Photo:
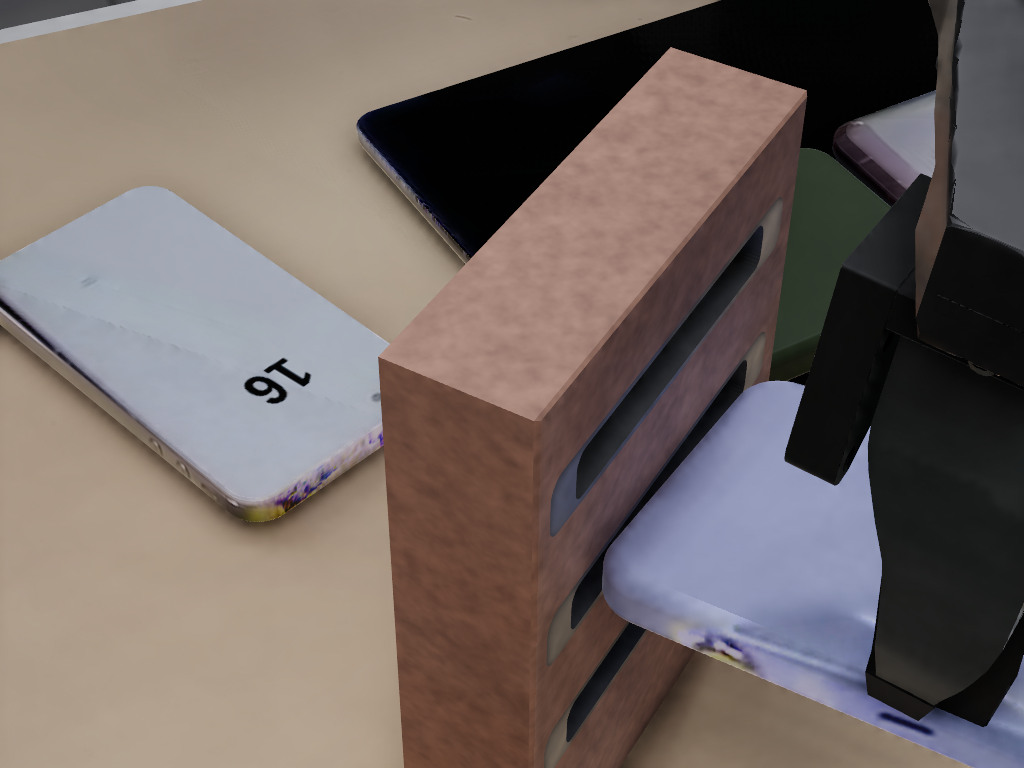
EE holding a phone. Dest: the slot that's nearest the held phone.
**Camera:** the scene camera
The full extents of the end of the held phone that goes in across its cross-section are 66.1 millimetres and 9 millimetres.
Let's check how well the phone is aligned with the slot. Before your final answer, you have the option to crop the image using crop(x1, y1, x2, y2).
crop(410, 160, 940, 690)
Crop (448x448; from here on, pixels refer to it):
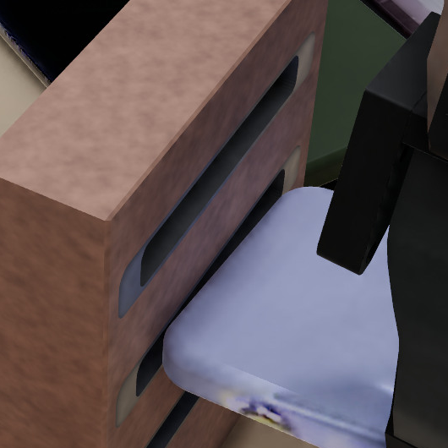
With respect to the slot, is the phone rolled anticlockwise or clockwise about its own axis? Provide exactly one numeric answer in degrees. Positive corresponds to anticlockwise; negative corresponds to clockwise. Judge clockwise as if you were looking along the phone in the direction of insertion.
-6
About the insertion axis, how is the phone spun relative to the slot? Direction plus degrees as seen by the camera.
CW 6°
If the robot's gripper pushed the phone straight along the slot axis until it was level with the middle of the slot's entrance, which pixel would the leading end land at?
(216, 265)
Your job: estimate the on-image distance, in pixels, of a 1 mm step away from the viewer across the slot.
1.3
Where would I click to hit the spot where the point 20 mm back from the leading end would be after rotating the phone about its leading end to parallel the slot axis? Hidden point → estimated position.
(313, 305)
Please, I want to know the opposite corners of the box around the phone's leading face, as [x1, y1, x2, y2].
[156, 188, 285, 359]
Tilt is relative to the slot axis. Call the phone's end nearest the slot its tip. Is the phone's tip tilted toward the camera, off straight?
No.
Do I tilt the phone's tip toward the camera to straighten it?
Yes.
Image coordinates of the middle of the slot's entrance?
(214, 275)
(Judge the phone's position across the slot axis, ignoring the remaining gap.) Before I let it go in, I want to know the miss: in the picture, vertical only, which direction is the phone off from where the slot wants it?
Up
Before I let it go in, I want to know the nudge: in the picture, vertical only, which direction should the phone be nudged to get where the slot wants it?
Down
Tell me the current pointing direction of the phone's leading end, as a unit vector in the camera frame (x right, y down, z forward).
[-0.85, -0.32, 0.41]
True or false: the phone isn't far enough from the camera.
True
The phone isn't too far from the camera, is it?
No, it isn't.
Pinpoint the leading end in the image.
(224, 268)
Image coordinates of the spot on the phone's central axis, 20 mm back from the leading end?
(313, 302)
